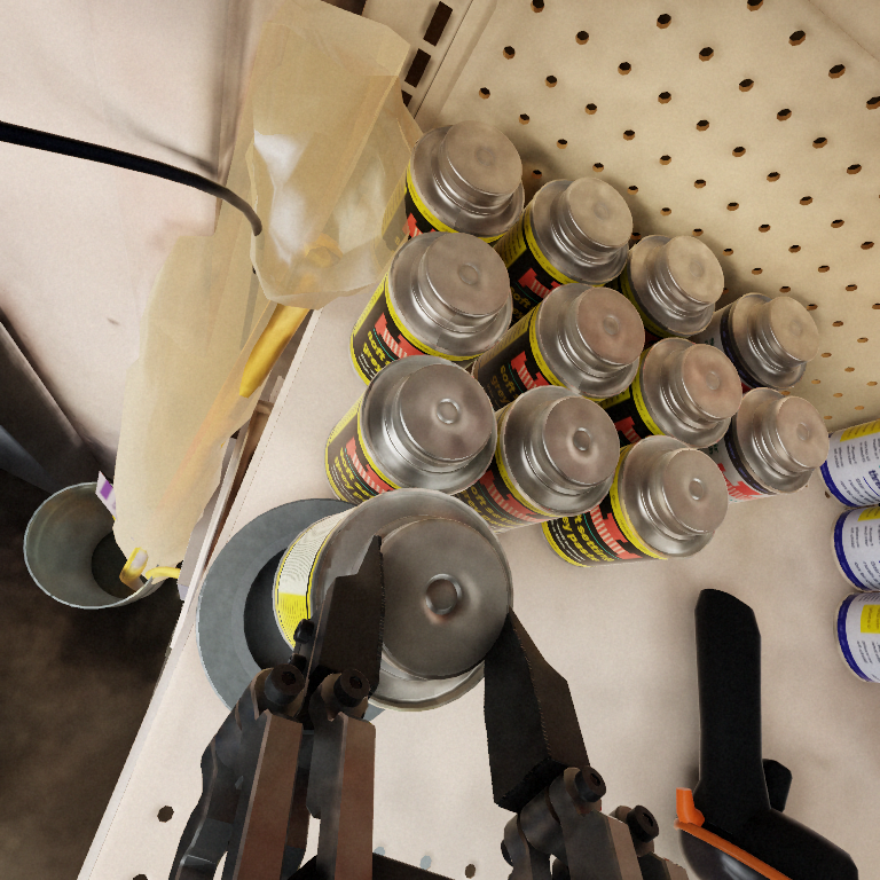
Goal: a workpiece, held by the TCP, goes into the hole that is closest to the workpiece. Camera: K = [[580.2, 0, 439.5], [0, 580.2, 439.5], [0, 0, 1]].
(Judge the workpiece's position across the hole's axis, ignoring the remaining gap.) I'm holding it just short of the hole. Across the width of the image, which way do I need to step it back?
To the left.

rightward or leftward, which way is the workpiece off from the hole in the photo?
rightward

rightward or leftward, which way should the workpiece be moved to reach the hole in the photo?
leftward

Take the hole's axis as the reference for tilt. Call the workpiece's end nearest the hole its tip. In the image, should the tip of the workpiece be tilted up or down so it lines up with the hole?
down

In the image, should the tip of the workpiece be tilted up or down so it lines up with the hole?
down

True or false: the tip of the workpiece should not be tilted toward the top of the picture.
True

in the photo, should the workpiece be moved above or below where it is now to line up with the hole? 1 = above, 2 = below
2
